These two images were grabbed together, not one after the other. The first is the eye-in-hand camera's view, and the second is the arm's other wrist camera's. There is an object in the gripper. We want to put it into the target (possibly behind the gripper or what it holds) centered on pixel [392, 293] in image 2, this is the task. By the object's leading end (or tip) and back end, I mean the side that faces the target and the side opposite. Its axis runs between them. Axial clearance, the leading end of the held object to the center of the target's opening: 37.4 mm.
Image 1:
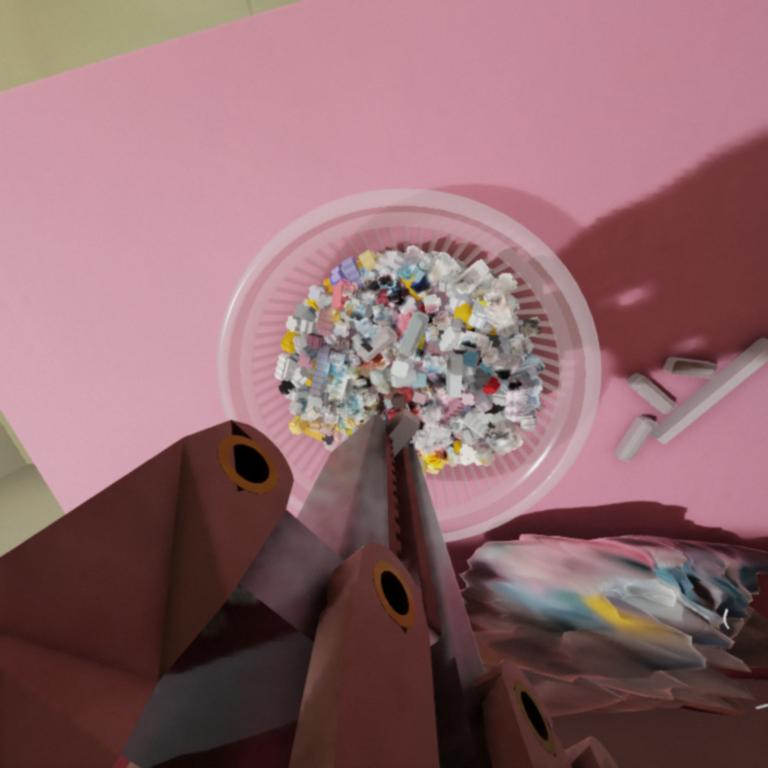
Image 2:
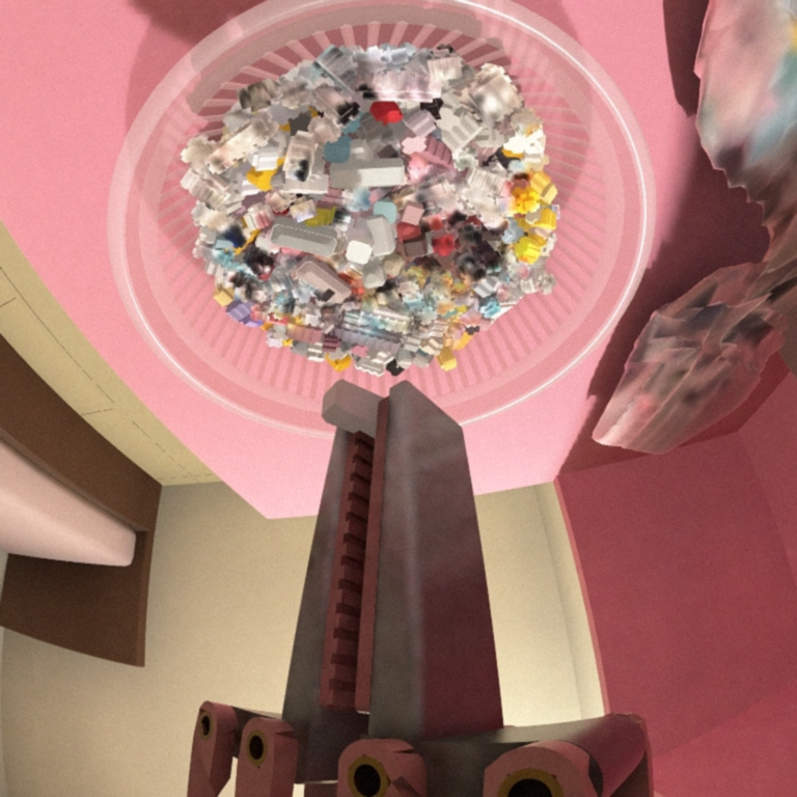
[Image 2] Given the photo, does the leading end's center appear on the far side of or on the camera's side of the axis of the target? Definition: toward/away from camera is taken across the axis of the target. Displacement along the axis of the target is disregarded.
camera's side
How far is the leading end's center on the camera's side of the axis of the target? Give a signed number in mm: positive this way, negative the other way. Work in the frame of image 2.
2
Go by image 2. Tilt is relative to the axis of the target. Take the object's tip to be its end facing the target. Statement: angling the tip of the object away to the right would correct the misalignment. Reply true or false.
false
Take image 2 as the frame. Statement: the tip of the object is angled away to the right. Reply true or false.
true
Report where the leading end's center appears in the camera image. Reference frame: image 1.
(390, 434)
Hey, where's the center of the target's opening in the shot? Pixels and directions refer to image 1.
(395, 405)
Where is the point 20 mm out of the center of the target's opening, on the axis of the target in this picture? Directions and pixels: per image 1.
(391, 428)
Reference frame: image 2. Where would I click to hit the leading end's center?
(370, 403)
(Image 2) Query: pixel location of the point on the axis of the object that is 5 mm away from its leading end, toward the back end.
(370, 423)
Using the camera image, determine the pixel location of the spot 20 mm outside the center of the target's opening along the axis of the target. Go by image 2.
(400, 345)
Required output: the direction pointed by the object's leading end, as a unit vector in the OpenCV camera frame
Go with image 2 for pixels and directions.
[-0.03, -0.78, 0.63]
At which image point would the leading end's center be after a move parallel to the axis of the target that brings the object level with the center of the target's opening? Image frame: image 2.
(363, 290)
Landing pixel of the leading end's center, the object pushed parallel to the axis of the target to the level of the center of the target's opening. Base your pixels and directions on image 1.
(399, 388)
